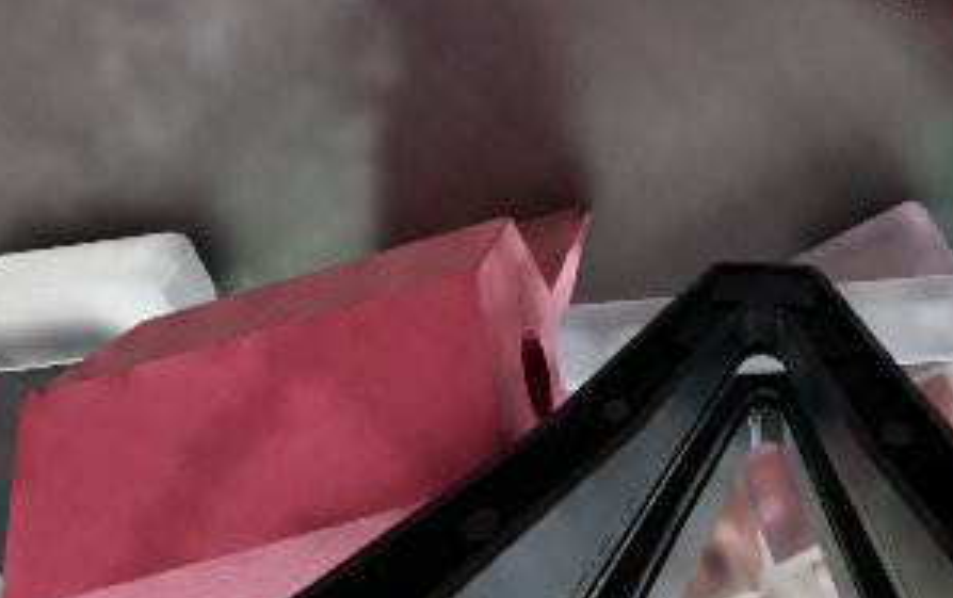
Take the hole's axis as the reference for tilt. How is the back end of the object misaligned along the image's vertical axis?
Tilted down
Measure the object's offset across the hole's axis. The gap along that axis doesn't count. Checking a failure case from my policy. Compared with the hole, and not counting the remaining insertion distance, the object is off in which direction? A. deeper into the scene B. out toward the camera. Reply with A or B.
A
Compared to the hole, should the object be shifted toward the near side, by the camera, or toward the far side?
Toward the near side, 3 mm.
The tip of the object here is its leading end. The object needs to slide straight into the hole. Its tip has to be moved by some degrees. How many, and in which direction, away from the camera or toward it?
4 degrees, away from the camera.
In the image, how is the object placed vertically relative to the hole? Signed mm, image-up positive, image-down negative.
+2 mm
